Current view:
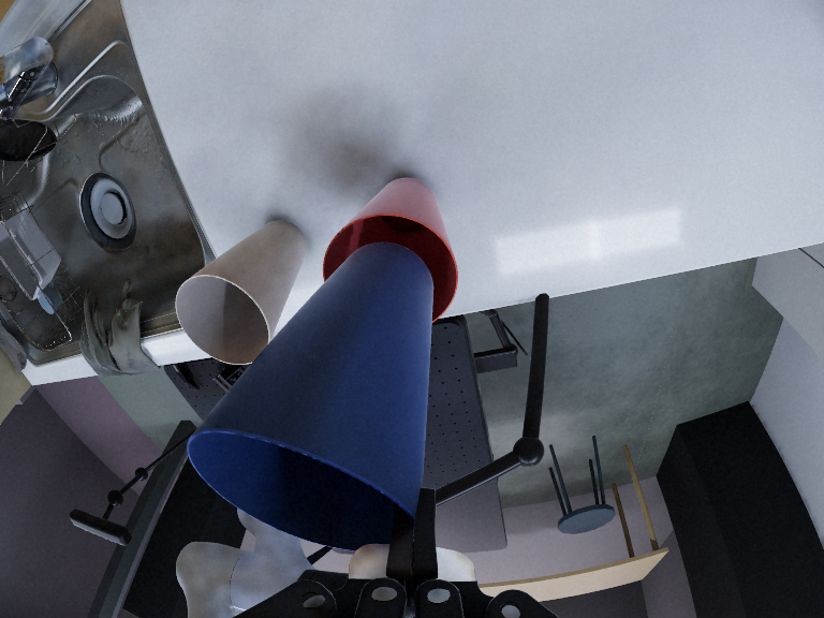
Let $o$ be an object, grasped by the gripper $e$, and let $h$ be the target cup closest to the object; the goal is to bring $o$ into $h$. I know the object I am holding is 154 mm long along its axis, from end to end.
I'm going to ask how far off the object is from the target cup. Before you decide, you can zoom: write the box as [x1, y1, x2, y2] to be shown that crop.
[160, 148, 630, 618]
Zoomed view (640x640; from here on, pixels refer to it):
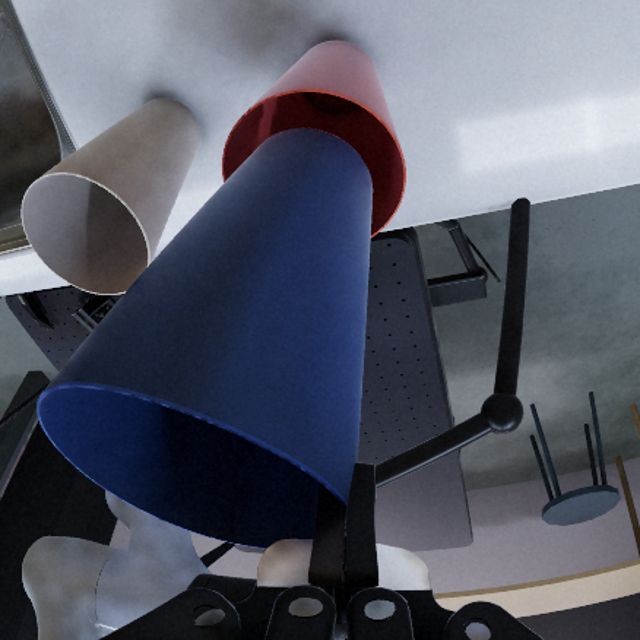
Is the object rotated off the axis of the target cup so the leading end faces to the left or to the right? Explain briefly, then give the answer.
Leading end at [310, 182]
50 mm back along its center line: [282, 248]
If it were straight, that would be at [295, 246]
The difference has a component of 12.0 px to the left
At about 2.52 px/mm, that's 12.0 / 2.52 = 4.8 mm
Its tail end leans asin(4.8 / 50) = 6° that way, so its leading end points to the right
Answer: right
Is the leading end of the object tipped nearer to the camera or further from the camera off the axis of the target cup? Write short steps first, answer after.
If it were straight, the object would be seen about 31° from end-on
It's seen about 35° from end-on
Its tail end leans 35 - 31 = 4° further from the camera, so its leading end points nearer to the camera
Answer: nearer
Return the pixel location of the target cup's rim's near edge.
[333, 94]
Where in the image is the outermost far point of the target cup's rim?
[295, 247]
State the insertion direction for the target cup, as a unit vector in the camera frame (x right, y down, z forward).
[0.07, -0.56, 0.83]
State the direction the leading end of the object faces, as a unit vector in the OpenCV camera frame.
[0.17, -0.58, 0.80]
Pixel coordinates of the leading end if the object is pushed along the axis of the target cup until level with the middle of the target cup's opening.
[312, 176]
